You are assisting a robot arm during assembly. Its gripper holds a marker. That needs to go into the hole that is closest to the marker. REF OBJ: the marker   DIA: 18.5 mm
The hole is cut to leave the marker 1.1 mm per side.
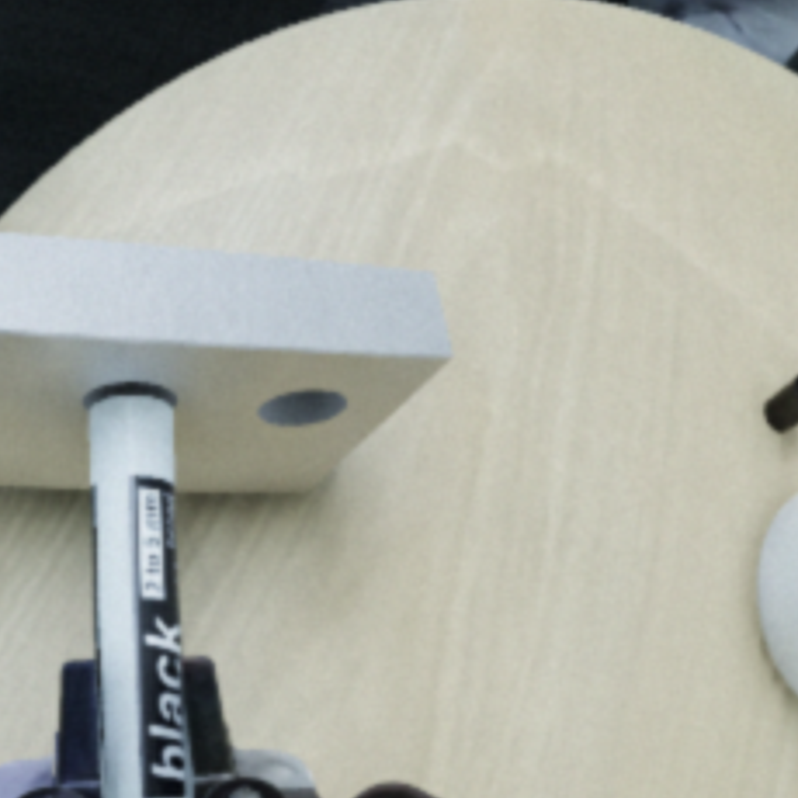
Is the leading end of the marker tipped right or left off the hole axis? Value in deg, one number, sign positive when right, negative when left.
1
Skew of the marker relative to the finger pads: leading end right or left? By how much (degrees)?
Right, 1°
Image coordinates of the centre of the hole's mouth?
[130, 402]
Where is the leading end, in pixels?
[131, 411]
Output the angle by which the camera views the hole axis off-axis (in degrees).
66°
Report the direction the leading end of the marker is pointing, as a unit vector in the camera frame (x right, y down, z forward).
[-0.07, -0.86, 0.51]
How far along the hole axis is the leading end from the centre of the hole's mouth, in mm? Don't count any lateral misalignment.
1 mm
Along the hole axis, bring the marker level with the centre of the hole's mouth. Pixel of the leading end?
[131, 407]
